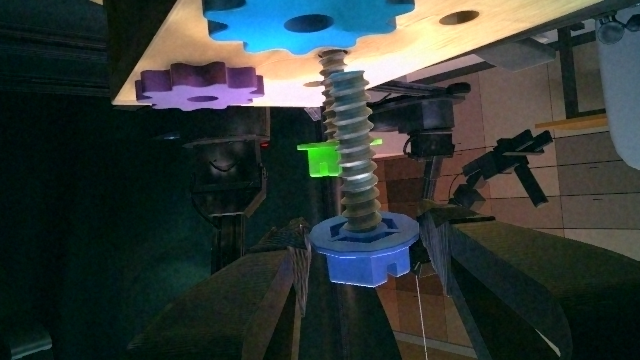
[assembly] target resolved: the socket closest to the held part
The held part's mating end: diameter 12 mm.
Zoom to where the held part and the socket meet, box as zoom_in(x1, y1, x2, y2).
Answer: zoom_in(170, 0, 490, 320)
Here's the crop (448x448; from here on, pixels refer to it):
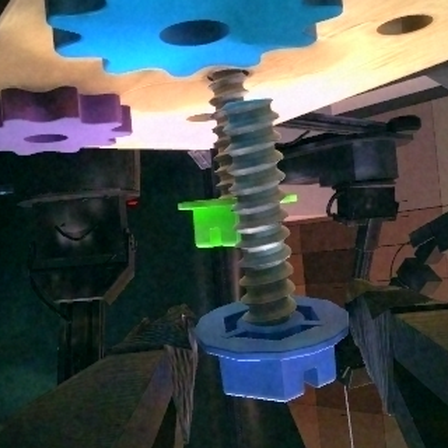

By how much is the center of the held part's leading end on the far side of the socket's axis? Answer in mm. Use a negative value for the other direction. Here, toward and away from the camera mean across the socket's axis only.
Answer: 8.5

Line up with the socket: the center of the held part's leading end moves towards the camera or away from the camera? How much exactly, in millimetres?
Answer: 8.5 mm towards

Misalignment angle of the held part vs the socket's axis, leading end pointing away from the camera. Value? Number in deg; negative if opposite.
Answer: -14

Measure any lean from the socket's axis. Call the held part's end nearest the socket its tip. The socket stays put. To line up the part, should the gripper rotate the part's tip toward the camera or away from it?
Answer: Rotate the tip 14° away from the camera.

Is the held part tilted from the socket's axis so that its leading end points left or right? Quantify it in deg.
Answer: 1° left

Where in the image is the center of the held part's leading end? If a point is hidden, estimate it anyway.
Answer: (245, 100)

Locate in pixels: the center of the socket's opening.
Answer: (194, 34)

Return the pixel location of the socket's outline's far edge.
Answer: (197, 46)

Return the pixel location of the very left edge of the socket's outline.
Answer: (159, 38)

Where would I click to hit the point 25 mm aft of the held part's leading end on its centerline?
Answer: (258, 222)

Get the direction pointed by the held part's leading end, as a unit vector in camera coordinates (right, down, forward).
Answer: [-0.12, -0.96, -0.24]

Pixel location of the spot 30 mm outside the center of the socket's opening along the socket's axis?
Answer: (210, 194)

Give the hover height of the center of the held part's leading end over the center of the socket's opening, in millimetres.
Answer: 11.2

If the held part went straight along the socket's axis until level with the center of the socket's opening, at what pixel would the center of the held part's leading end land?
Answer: (240, 44)

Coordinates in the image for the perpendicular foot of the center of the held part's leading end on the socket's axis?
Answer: (200, 94)
